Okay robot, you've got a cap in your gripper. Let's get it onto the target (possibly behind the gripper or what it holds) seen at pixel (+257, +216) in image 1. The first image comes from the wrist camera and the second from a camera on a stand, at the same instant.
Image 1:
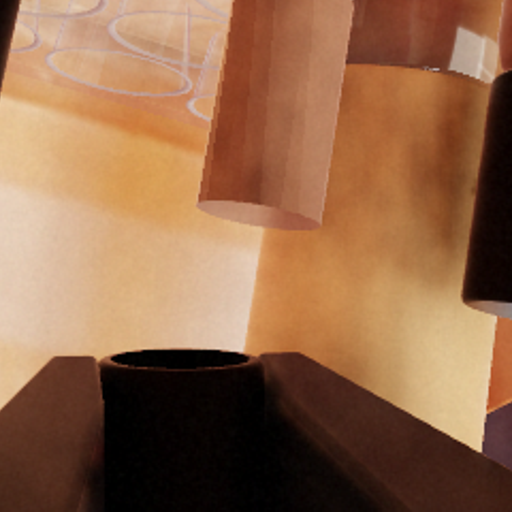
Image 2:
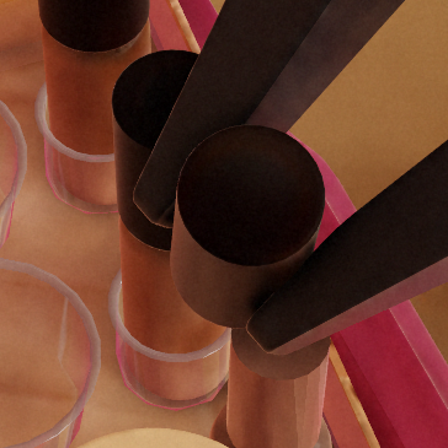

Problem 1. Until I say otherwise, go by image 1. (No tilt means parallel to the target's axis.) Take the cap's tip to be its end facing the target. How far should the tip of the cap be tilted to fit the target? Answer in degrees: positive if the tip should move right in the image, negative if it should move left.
+10°
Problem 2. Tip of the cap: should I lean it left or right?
Right.
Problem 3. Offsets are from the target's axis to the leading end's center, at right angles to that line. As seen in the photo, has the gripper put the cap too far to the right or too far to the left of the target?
It has put it too far to the left.
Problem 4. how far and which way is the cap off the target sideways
5 mm left
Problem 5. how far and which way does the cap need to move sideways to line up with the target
5 mm right
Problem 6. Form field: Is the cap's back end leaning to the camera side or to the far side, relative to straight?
The back end leans 11° to the far side.
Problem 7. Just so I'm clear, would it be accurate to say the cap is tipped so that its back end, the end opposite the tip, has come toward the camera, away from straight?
No
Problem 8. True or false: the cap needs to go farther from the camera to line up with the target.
False
